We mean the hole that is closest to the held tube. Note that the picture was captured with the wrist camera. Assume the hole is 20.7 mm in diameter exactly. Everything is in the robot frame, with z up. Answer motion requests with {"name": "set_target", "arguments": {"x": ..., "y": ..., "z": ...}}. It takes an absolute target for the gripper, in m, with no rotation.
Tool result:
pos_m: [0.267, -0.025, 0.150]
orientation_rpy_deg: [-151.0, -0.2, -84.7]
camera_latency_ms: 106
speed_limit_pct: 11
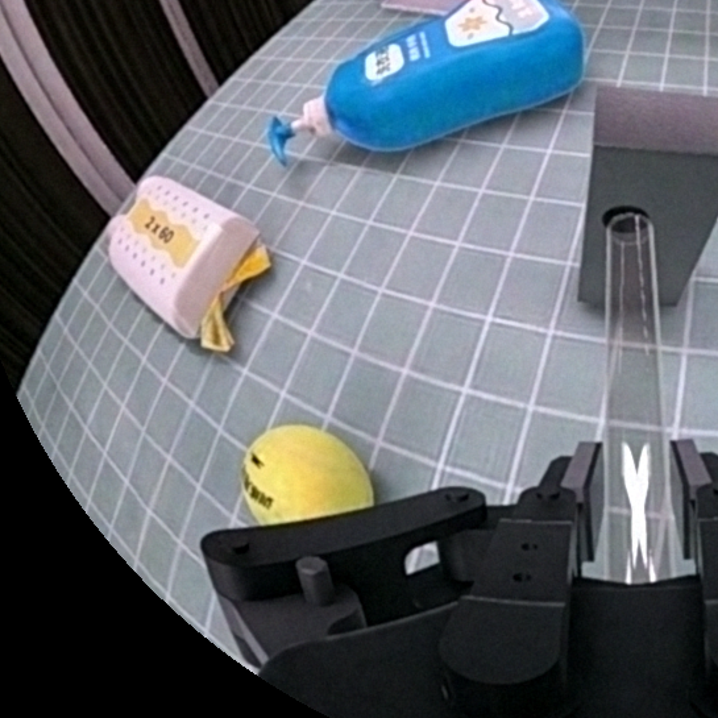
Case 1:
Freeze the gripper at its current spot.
{"name": "set_target", "arguments": {"x": 0.267, "y": -0.025, "z": 0.150}}
